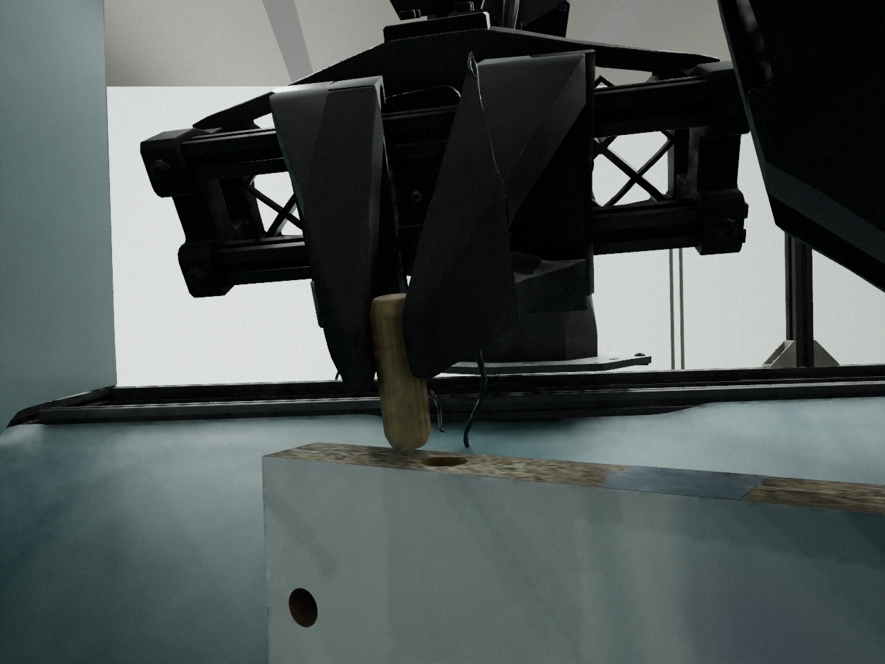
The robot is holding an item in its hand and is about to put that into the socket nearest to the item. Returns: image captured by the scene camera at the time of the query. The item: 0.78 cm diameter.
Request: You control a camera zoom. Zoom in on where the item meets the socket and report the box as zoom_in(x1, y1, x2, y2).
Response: zoom_in(290, 230, 550, 490)
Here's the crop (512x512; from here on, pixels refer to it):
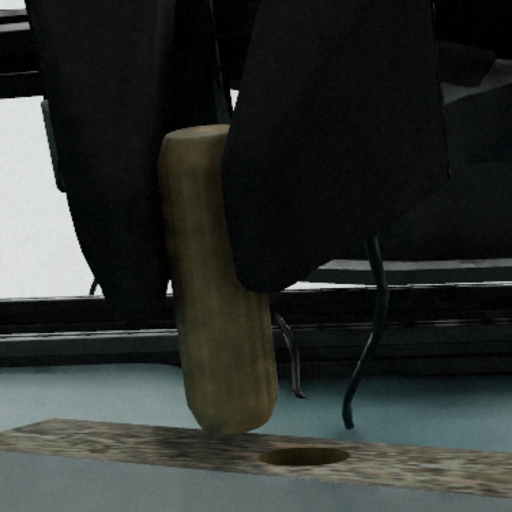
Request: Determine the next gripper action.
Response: Tilt the item's back end 5° right and 11° away from the camera, pivoting on its bottom. Shift the item 6 mm right and 3 mm away from the camera. Then slide it straight in.
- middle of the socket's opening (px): [304, 457]
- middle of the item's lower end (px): [235, 421]
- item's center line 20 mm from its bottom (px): [208, 189]
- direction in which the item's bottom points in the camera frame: [0.10, 0.97, 0.21]
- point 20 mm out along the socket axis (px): [298, 225]
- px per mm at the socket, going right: 11.6
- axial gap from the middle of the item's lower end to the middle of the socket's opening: 4 mm
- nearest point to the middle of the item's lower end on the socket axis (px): [303, 413]
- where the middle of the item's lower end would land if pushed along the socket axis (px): [236, 466]
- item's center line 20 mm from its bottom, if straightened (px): [229, 183]
